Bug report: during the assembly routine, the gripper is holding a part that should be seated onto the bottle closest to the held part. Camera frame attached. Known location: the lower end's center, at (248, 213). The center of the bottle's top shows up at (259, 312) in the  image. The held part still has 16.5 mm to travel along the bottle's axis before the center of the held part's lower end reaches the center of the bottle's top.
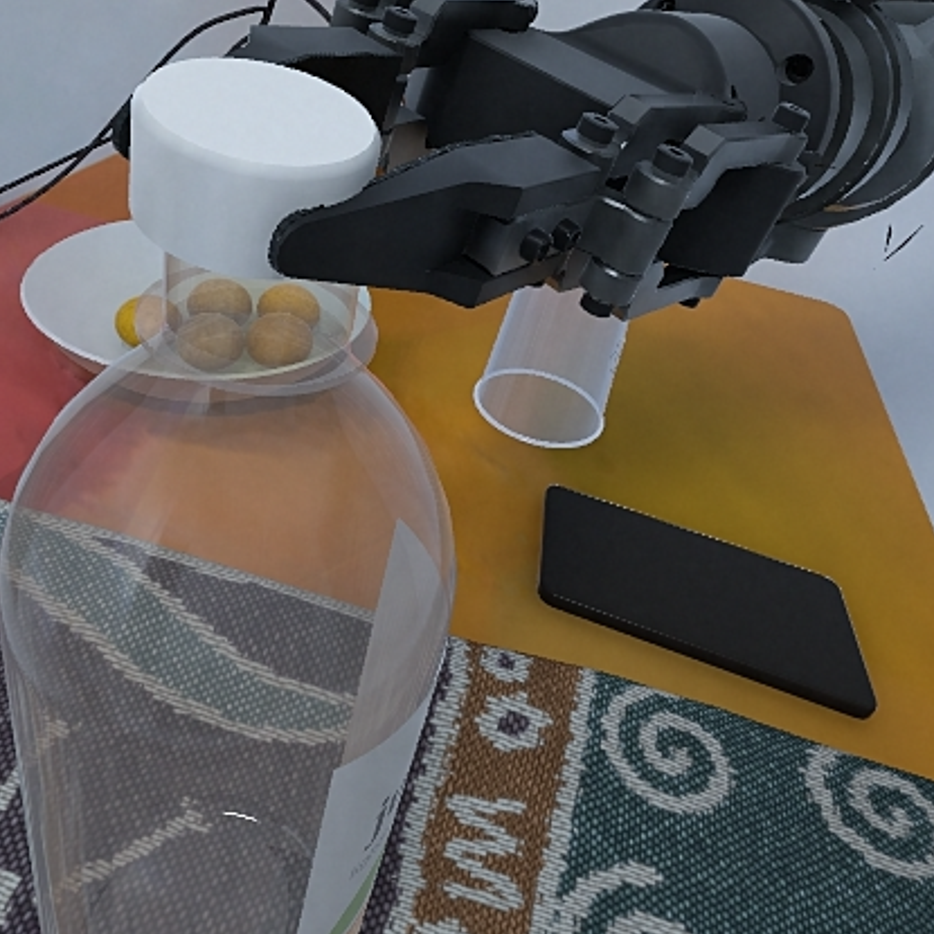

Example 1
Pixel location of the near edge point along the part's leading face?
(241, 277)

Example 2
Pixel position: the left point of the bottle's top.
(135, 299)

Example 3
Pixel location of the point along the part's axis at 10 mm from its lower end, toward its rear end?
(256, 147)

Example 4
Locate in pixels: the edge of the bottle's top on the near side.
(255, 378)

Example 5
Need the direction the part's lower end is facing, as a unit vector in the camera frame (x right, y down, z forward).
[-0.21, 0.71, 0.67]

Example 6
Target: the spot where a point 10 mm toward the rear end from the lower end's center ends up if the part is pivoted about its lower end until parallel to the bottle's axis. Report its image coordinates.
(254, 142)

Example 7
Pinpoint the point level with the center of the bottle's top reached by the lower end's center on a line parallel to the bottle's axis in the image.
(240, 315)

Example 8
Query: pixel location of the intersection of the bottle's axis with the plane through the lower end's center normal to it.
(268, 211)

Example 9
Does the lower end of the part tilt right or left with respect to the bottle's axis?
left

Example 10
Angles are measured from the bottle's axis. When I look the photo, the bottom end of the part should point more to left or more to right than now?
right

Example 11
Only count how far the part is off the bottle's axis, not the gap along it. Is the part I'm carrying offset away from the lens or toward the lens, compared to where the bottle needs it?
It's offset toward the lens.

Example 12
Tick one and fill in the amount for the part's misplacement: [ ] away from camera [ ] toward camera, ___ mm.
Toward camera, 1.5 mm

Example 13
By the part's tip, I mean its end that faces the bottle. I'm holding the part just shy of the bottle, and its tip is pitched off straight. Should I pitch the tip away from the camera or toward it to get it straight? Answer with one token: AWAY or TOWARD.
TOWARD

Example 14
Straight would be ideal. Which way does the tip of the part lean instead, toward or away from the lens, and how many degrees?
Away from the lens, 7°
